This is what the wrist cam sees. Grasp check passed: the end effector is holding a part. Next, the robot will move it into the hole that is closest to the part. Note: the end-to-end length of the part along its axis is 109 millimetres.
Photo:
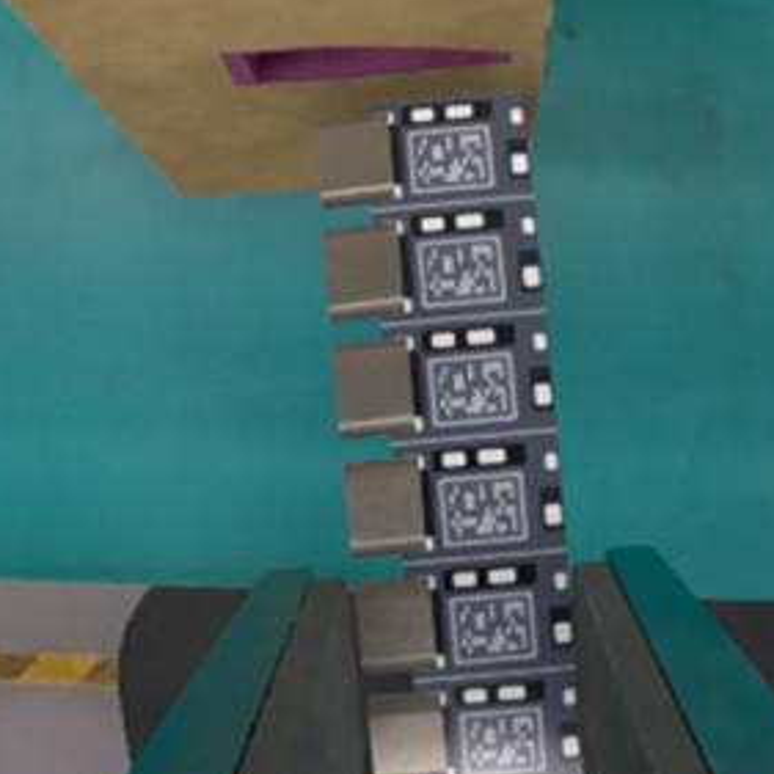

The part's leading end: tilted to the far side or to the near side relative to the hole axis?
Near side
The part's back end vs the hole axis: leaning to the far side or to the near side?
Far side
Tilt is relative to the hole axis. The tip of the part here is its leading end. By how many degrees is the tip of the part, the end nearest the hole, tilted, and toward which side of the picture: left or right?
5° to the left
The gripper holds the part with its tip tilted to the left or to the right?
The tip is tilted to the left.
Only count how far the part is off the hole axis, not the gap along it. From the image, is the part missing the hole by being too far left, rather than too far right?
No
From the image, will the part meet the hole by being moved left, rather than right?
Yes
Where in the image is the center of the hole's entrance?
[367, 60]
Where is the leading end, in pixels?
[418, 100]
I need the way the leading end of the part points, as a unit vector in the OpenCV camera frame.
[-0.10, -0.99, -0.08]
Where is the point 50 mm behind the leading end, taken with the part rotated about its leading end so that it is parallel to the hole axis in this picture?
[424, 635]
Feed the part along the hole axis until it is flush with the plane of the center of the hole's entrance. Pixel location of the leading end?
[418, 57]
